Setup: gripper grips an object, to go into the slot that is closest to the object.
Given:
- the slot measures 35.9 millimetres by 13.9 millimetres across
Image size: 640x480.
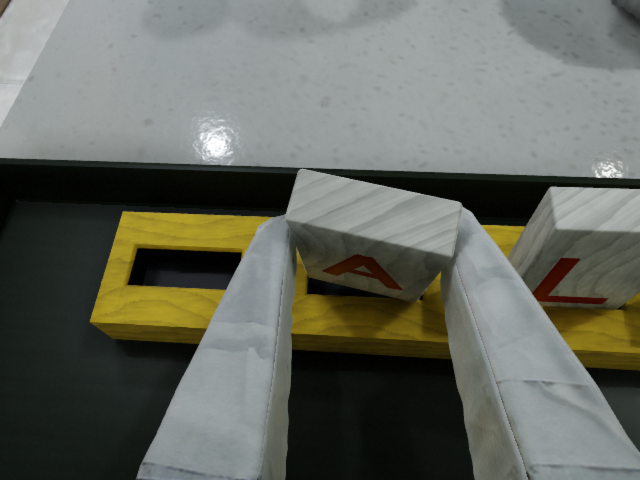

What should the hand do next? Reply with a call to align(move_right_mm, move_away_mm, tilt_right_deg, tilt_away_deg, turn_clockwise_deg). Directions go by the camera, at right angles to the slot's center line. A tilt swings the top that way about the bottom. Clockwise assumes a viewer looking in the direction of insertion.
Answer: align(0.0, 0.4, -1, 12, -10)
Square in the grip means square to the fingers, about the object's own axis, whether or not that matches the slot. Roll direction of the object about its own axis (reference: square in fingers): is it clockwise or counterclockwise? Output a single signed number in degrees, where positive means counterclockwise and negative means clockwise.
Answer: -14.1
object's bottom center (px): (365, 271)
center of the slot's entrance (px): (365, 275)
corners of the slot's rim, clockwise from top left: (309, 252), (423, 257), (424, 300), (305, 294)
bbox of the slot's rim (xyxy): [305, 252, 424, 300]
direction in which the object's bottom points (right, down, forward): [0.06, 0.27, 0.96]
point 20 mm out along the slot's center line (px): (366, 246)
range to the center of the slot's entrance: 16.0 cm
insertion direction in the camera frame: [0.06, 0.47, 0.88]
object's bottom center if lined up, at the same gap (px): (365, 270)
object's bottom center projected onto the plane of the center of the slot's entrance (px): (365, 276)
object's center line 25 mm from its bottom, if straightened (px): (367, 231)
